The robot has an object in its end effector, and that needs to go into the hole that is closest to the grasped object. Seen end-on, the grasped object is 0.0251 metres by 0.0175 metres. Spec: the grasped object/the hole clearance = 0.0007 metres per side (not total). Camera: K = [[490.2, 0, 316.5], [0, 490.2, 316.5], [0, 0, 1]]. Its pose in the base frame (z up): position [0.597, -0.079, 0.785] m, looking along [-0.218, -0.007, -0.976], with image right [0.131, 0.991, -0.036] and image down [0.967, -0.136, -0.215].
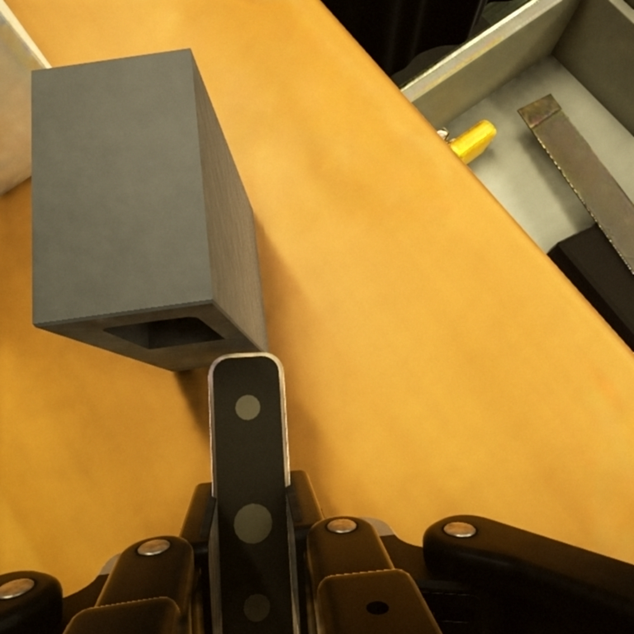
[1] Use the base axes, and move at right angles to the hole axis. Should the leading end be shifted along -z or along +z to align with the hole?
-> +z
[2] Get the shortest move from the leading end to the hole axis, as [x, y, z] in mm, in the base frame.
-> [0.0, -12.9, 20.7]
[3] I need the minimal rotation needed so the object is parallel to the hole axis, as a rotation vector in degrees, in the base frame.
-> [0, -5, 4]
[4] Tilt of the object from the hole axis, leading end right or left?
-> right
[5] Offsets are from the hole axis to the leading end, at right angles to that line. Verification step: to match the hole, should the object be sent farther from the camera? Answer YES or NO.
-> NO
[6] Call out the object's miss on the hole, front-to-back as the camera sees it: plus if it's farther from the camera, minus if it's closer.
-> +17.2 mm
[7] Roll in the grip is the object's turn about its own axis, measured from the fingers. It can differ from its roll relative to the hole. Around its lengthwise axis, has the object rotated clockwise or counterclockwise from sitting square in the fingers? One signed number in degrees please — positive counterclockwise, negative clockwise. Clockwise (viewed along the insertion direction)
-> 0
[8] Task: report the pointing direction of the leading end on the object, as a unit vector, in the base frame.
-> [-0.99, 0.07, 0.08]
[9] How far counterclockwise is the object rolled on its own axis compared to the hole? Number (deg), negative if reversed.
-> -9
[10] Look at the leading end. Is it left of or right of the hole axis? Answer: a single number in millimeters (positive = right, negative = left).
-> +17.2
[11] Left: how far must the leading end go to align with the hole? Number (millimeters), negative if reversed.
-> +17.2
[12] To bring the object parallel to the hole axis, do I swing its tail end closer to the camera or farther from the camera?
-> closer
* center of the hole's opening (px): (169, 334)
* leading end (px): (246, 355)
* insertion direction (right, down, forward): [-0.13, -0.97, 0.22]
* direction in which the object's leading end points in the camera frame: [-0.07, -0.99, 0.14]
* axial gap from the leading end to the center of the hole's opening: 3.5 mm
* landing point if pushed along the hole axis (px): (245, 342)
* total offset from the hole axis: 24.4 mm
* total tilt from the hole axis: 6 deg
